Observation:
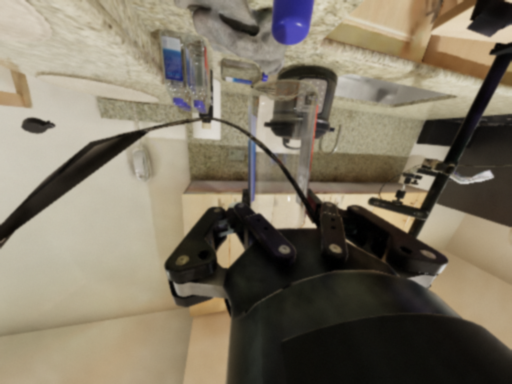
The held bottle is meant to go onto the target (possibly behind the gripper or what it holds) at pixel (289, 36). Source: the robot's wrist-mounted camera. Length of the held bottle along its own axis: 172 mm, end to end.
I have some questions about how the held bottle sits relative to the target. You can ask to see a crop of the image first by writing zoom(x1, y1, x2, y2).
zoom(140, 0, 390, 250)
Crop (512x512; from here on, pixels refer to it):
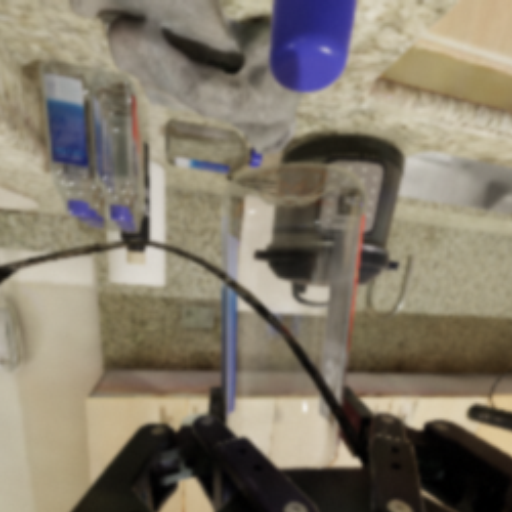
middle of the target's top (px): (305, 75)
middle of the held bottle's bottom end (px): (290, 184)
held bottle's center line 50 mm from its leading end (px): (284, 299)
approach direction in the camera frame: [0.08, -0.94, -0.34]
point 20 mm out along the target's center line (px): (298, 136)
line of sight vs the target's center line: 64°
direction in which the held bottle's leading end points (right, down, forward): [0.01, -0.96, -0.28]
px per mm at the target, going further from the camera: 1.6
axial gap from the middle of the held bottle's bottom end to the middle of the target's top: 36.2 mm
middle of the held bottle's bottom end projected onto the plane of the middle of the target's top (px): (302, 81)
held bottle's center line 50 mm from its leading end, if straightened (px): (277, 299)

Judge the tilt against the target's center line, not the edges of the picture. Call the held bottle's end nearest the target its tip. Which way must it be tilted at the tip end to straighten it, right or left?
right

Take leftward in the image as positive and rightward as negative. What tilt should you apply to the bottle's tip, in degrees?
-4°

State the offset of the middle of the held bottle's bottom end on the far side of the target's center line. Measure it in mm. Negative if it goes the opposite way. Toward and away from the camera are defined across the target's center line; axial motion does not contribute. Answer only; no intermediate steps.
4.2

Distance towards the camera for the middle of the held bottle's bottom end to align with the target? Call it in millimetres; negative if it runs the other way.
4.2

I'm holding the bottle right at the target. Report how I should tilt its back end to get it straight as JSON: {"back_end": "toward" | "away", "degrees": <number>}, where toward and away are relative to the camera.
{"back_end": "away", "degrees": 3}
